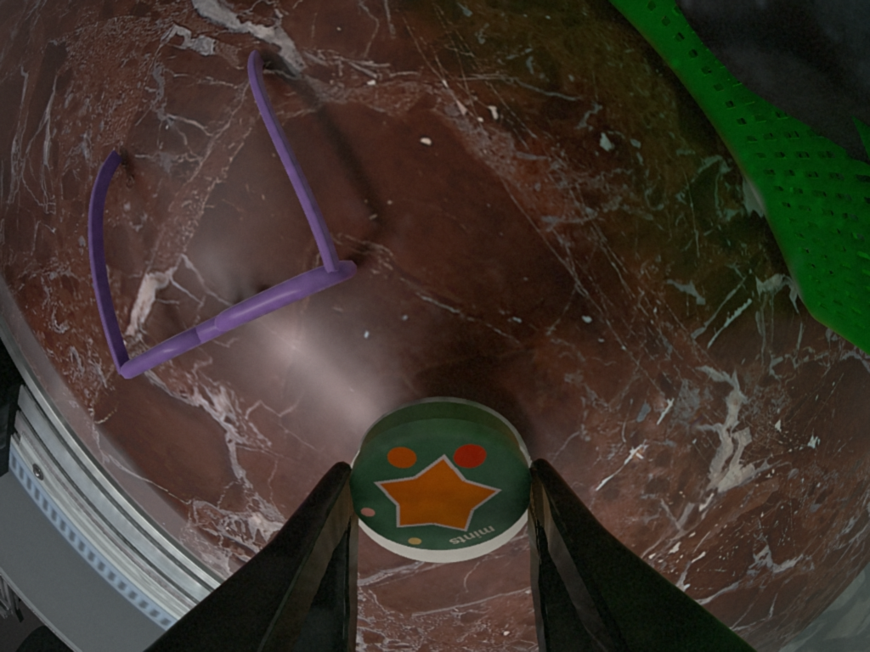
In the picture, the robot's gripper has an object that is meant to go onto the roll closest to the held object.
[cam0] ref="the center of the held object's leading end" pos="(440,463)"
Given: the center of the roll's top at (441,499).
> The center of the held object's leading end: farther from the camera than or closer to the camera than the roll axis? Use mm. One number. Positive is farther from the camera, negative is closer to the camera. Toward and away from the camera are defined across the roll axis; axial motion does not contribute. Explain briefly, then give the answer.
Leading end at (440,463), roll at (441,499)
Gap along the axis ≈ 22.8 mm
Pushed straight on, it lands at (440,427)
Its miss has a component of 71.7 px closer to the camera
Scale that way ≈ 2.32 px/mm
Offset = 71.7 / 2.32 = 30.9 mm
Answer: -30.9
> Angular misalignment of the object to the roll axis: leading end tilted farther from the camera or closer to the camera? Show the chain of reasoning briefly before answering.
Leading end at (440,463)
10 mm back along its center line: (440,489)
If it were straight, that would be at (439,484)
The difference has a component of 6.3 px farther from the camera
At about 2.97 px/mm, that's 6.3 / 2.97 = 2.1 mm
Its rear end leans asin(2.1 / 10) = 12° that way, so its leading end points closer to the camera
Answer: closer
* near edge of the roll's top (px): (442,413)
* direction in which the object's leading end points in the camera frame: [0.00, -0.42, 0.91]
